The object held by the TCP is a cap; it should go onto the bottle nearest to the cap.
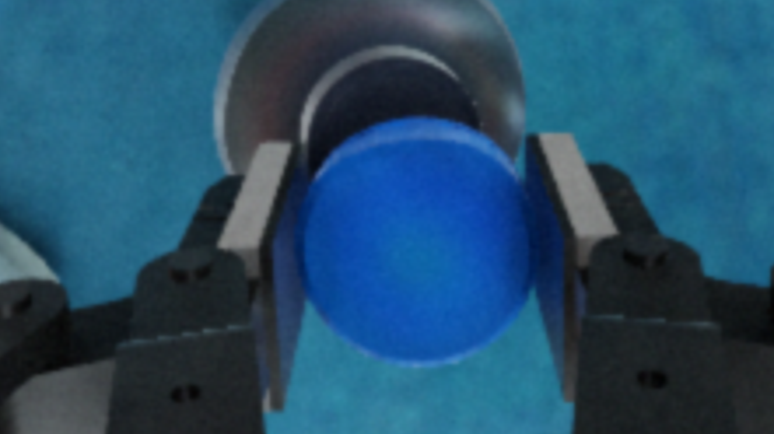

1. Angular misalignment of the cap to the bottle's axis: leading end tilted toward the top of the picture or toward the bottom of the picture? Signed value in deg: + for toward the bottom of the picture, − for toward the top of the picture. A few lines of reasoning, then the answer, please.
Leading end at (417, 222)
10 mm back along its center line: (418, 242)
If it were straight, that would be at (427, 240)
The difference has a component of 1.7 px toward the bottom of the picture
At about 7.05 px/mm, that's 1.7 / 7.05 = 0.2 mm
Its rear end leans asin(0.2 / 10) = 1° that way, so its leading end points toward the top of the picture
Answer: -1

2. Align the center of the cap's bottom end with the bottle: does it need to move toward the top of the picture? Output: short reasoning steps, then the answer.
Leading end at (417, 222), bottle at (398, 147)
Gap along the axis ≈ 2.2 mm
Pushed straight on, it lands at (415, 219)
Its miss has a component of 72.3 px toward the bottom of the picture
Scale that way ≈ 6.5 px/mm
Offset = 72.3 / 6.5 = 11.1 mm
Answer: Yes

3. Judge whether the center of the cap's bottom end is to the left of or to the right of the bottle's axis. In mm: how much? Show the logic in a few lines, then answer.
Leading end at (417, 222), bottle at (398, 147)
Gap along the axis ≈ 2.2 mm
Pushed straight on, it lands at (415, 219)
Its miss has a component of 17.4 px right
Scale that way ≈ 6.45 px/mm
Offset = 17.4 / 6.45 = 2.7 mm
Answer: 2.7 mm right
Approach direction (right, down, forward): [-0.12, 0.00, 0.99]
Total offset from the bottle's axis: 11.5 mm
